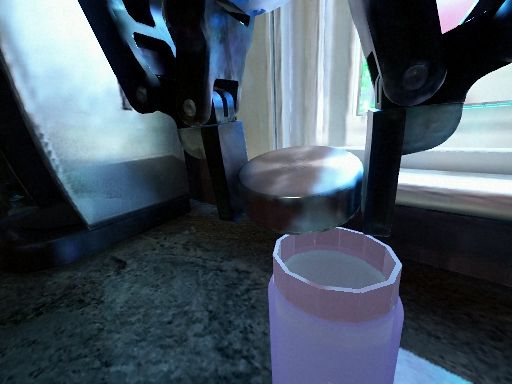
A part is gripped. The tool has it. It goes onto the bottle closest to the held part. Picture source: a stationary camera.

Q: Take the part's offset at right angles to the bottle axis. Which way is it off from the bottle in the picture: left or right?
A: Left
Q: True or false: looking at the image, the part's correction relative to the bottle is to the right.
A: True
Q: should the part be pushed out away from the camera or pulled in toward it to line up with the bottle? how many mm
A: pulled in toward the camera, 16.2 mm
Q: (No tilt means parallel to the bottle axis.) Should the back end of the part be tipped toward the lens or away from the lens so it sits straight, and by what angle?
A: Away from the lens, 14.4°
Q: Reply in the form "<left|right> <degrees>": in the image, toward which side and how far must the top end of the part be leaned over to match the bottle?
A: right 2.5
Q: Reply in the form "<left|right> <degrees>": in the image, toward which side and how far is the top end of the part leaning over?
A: left 2.5
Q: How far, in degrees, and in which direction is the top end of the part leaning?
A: 2.5° to the left
